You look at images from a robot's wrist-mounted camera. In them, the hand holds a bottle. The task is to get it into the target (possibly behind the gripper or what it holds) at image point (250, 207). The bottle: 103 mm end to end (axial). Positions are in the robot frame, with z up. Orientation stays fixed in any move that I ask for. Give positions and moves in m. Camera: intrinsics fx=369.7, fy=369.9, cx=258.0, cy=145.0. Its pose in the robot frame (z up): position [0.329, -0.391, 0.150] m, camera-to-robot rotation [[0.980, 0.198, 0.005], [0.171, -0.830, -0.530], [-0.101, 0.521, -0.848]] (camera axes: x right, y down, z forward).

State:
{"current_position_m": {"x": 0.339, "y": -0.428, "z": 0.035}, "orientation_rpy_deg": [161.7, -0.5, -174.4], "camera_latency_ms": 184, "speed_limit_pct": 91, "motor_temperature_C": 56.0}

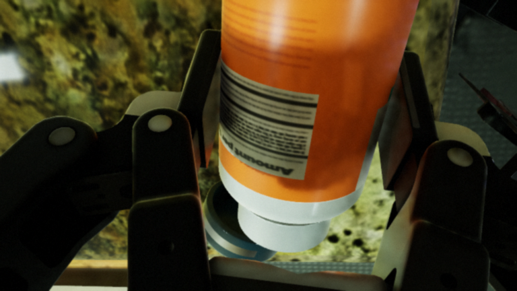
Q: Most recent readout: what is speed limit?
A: 91%

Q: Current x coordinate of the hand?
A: 0.339 m

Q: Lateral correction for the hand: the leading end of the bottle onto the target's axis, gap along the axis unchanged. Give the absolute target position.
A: {"x": 0.330, "y": -0.426, "z": 0.016}
